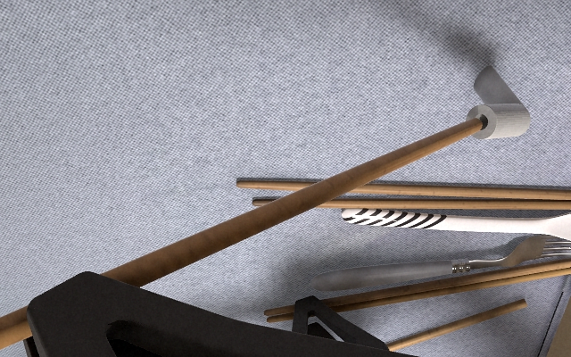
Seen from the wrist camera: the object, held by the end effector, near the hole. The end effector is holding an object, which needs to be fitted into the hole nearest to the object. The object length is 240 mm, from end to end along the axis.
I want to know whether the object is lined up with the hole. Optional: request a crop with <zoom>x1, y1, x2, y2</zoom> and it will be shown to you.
<zoom>400, 70, 500, 170</zoom>
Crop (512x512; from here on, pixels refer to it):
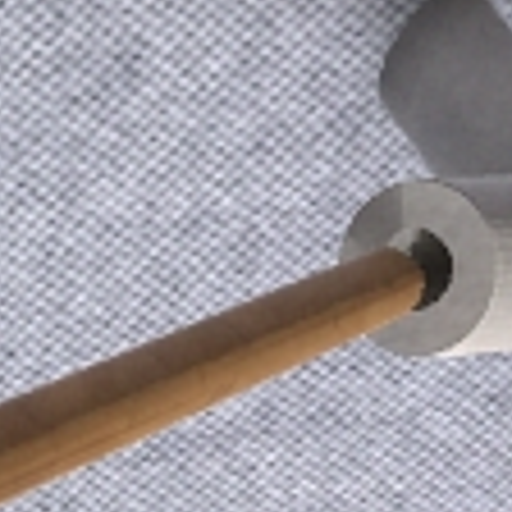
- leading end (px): (390, 281)
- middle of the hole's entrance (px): (415, 268)
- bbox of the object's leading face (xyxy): [355, 246, 425, 317]
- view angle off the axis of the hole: 31.5°
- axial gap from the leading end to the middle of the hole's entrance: 3.6 mm
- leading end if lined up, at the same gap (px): (393, 270)
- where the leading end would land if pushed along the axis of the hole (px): (412, 280)

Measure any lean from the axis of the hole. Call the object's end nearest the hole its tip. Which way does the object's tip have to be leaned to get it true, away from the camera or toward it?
Toward

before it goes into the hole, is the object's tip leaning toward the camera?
no

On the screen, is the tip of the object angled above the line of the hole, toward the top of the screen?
Yes
